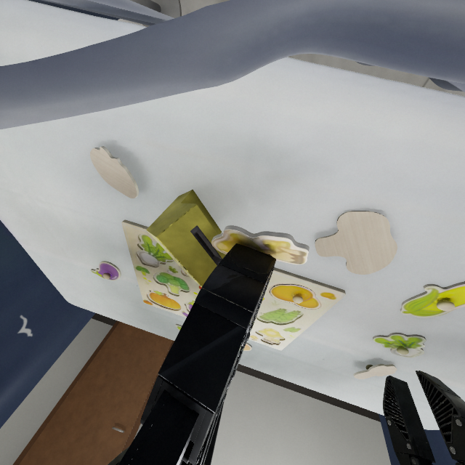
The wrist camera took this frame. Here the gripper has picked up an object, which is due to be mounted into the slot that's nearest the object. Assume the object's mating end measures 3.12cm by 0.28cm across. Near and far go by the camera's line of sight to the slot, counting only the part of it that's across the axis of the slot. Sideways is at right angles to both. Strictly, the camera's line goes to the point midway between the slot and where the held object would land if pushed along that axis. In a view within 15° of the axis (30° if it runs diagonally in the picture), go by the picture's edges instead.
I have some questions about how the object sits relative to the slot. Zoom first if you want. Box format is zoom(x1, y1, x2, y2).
zoom(140, 170, 340, 370)
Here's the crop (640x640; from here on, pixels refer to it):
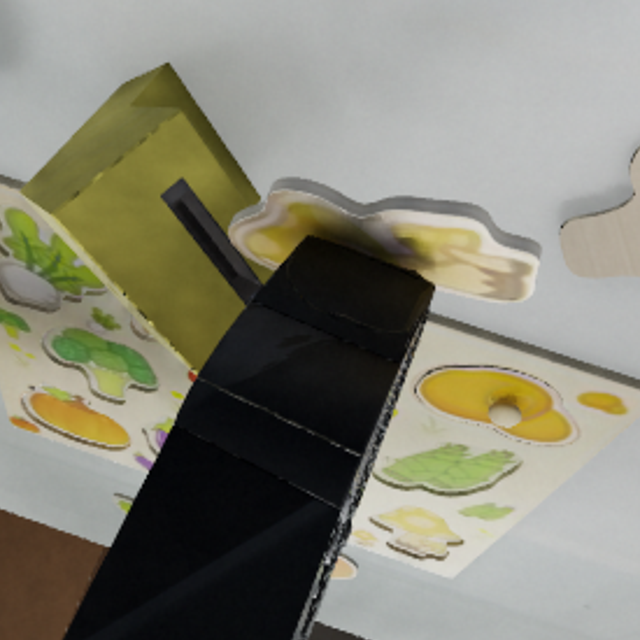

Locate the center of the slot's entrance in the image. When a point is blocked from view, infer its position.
(218, 247)

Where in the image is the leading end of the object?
(245, 249)

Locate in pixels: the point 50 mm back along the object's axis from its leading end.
(439, 249)

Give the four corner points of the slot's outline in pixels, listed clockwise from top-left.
(170, 205), (189, 188), (261, 285), (245, 301)

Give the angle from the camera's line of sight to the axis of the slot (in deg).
30°

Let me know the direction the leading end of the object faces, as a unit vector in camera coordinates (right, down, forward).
[-0.76, 0.05, 0.65]

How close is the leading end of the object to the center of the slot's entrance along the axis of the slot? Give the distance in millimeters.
13 mm

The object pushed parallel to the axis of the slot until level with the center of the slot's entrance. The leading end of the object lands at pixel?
(219, 238)

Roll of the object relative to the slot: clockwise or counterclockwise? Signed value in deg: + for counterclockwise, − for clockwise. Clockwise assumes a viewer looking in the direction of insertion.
17

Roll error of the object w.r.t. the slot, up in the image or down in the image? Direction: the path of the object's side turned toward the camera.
Down

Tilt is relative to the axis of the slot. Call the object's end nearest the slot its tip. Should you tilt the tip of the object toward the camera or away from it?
away

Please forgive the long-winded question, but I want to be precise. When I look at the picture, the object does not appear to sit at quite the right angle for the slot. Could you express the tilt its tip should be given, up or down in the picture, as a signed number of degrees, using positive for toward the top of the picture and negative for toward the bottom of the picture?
+16°

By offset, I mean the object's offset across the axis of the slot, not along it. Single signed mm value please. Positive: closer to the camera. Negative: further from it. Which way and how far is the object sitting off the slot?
1

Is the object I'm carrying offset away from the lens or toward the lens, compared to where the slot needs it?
It's offset toward the lens.
